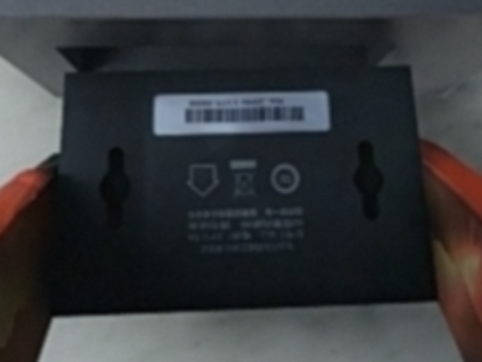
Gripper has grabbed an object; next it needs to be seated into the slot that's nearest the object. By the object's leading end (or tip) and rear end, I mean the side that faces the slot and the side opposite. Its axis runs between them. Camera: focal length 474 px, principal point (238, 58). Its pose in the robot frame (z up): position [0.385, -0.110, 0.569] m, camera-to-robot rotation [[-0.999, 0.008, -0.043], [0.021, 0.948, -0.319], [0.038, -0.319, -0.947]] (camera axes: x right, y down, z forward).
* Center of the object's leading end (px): (238, 78)
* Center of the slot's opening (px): (227, 61)
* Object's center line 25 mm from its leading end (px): (241, 177)
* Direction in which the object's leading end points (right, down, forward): [-0.03, -0.97, 0.25]
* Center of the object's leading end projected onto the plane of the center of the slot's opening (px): (238, 60)
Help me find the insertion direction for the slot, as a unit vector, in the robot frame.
[0.00, -1.00, 0.00]
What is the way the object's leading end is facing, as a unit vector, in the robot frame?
[0.01, -1.00, 0.07]
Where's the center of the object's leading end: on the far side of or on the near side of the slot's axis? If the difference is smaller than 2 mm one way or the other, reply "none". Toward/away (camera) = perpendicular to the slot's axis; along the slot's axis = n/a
none
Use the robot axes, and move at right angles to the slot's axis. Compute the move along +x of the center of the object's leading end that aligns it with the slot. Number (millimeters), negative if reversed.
2.7
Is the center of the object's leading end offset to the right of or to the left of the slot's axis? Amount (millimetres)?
2.7 mm right
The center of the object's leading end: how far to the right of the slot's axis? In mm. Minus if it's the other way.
2.7
